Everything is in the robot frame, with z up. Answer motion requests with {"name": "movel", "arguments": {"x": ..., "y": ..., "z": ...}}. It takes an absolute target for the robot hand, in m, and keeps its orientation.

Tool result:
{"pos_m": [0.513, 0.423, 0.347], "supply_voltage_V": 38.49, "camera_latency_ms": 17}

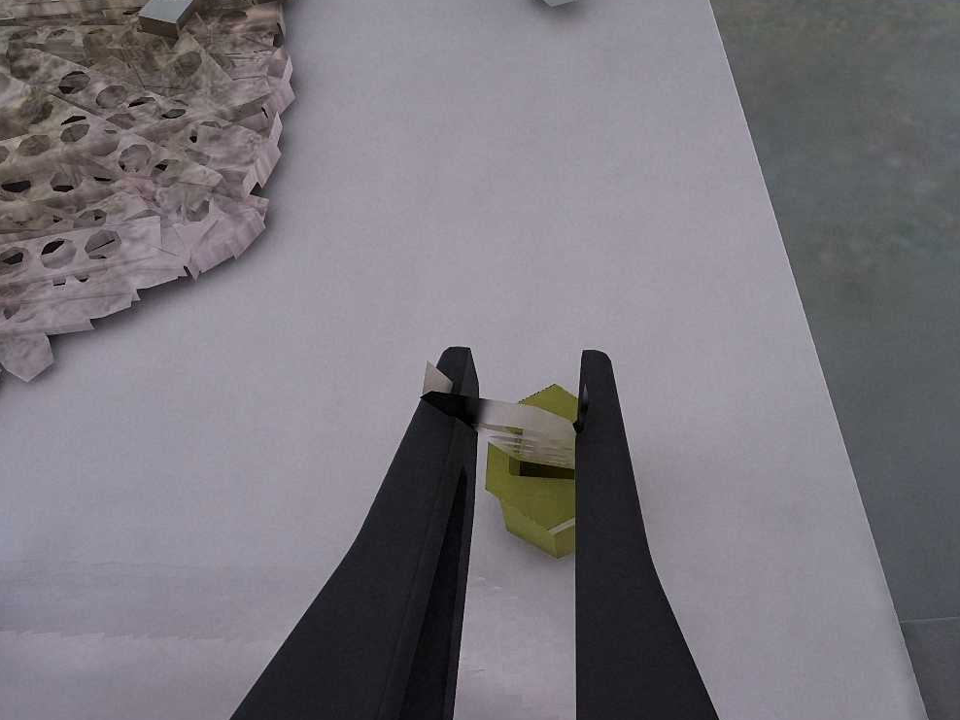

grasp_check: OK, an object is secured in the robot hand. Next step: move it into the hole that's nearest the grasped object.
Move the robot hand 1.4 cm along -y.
{"name": "movel", "arguments": {"x": 0.513, "y": 0.409, "z": 0.347}}
